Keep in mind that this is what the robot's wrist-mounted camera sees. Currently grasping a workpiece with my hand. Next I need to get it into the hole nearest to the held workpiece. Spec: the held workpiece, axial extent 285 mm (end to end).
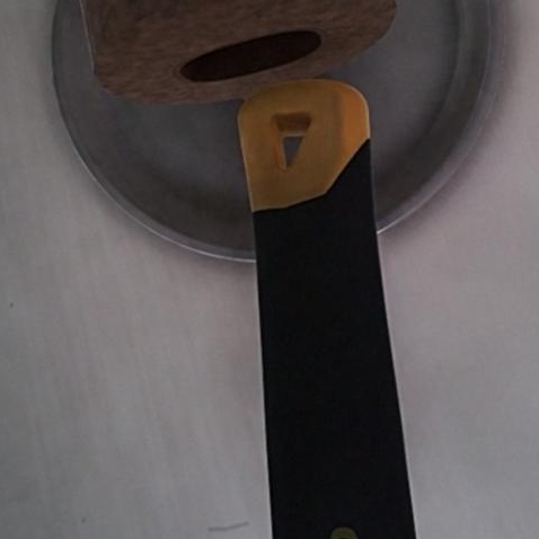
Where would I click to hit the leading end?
x=300, y=89
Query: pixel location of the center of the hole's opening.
x=251, y=58
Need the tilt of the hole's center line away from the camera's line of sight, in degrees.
71°
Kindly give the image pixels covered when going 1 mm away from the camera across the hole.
1.2
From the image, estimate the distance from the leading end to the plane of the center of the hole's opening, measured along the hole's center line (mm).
11.4 mm
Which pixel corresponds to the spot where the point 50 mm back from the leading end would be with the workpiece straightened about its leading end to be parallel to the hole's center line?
x=343, y=261
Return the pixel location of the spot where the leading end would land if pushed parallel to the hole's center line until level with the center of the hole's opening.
x=290, y=52
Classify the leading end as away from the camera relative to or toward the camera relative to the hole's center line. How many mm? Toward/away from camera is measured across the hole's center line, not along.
Away, 3.7 mm
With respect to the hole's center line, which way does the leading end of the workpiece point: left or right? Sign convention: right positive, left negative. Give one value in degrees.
9
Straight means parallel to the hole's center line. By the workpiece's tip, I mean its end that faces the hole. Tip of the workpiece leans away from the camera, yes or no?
Yes
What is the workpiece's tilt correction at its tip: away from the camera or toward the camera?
The tip needs 8° toward the camera.
